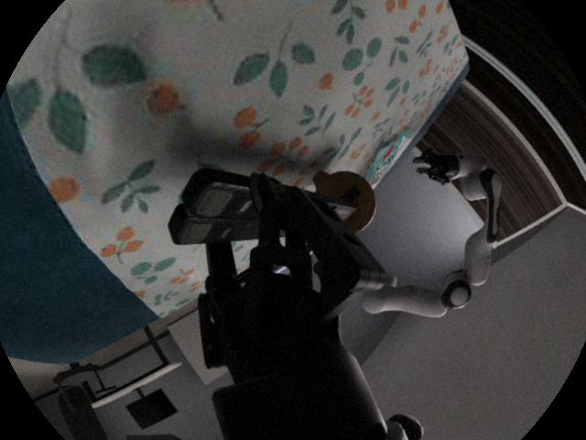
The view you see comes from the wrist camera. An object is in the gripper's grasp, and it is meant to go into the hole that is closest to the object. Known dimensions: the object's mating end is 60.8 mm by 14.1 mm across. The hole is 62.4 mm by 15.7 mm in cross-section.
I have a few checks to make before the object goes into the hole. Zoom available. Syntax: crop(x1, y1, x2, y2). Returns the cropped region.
crop(290, 150, 400, 260)
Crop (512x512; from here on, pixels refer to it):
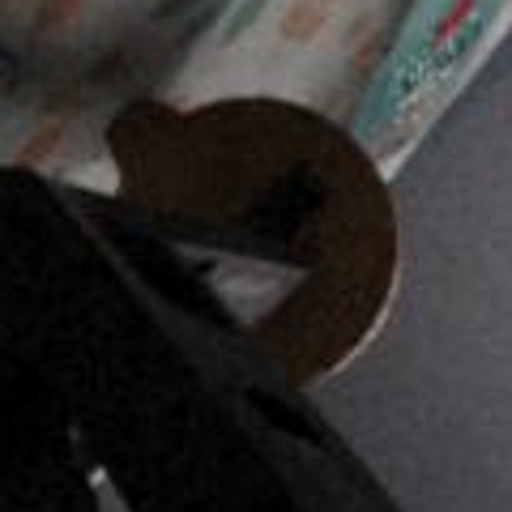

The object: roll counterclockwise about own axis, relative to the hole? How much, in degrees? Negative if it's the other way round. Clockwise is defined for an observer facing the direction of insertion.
-2

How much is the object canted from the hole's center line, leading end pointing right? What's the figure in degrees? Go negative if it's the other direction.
9

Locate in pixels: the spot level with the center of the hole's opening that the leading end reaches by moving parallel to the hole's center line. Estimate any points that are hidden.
x=242, y=314

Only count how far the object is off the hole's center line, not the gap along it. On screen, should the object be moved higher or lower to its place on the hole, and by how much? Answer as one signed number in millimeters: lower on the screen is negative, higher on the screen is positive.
+25 mm

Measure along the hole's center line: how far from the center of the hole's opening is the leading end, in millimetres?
Can't tell exactly from nearly end-on: roughly 0 to 31 mm. A look from the side would help.

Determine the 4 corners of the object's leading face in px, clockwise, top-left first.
x=174, y=350, x=283, y=247, x=307, y=276, x=196, y=379
